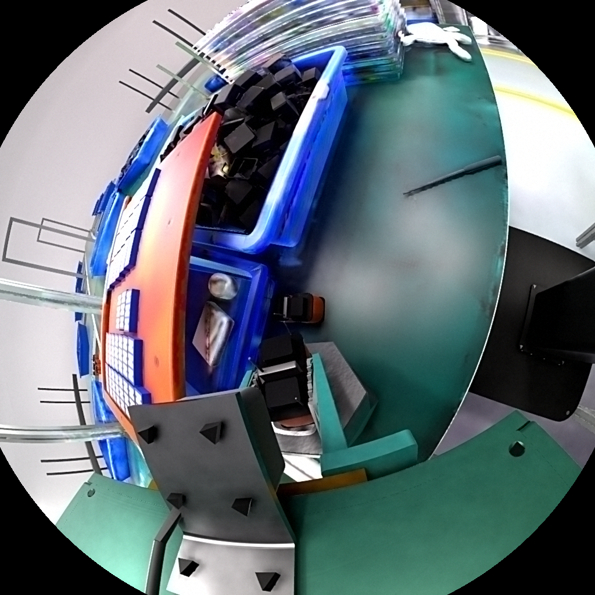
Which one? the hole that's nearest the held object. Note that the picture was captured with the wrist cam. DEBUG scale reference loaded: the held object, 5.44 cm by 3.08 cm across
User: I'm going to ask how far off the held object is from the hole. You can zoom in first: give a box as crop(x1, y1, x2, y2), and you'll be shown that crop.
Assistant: crop(190, 310, 360, 480)
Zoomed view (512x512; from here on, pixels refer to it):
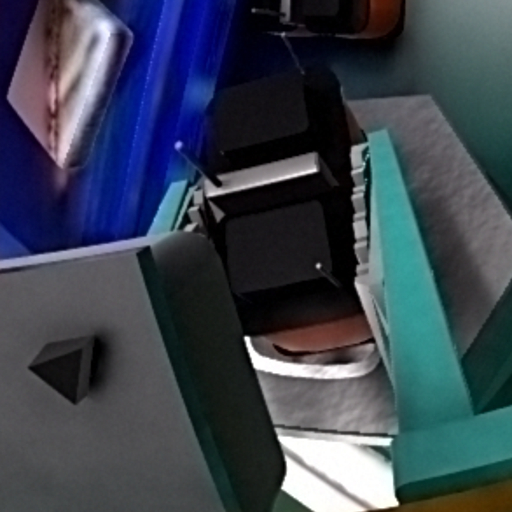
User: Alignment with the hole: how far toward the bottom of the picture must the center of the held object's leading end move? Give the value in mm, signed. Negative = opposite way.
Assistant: -0.6
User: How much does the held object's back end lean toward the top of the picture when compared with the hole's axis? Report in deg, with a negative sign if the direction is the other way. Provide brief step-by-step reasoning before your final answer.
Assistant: Leading end at [322, 237]
50 mm back along its center line: [243, 147]
If it were straight, that would be at [229, 135]
The difference has a component of 14.2 px toward the bottom of the picture
At about 5.24 px/mm, that's 14.2 / 5.24 = 2.7 mm
Its back end leans asin(2.7 / 50) = 3° that way, so its leading end points toward the top of the picture
So: -3
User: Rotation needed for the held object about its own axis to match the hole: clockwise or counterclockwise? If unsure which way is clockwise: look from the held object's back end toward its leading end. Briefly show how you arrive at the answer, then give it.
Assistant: Across its leading end, its midline runs from [261, 251] to [385, 222]
Matched to the hole, that would run from [262, 235] to [386, 238]
So it's rolled about 15° counterclockwise
So: Clockwise
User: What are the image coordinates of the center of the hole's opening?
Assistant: [321, 253]
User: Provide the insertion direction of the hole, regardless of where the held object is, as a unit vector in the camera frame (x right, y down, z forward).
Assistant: [0.31, 0.66, 0.69]
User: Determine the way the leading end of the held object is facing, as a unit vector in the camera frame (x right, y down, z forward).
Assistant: [0.26, 0.63, 0.73]
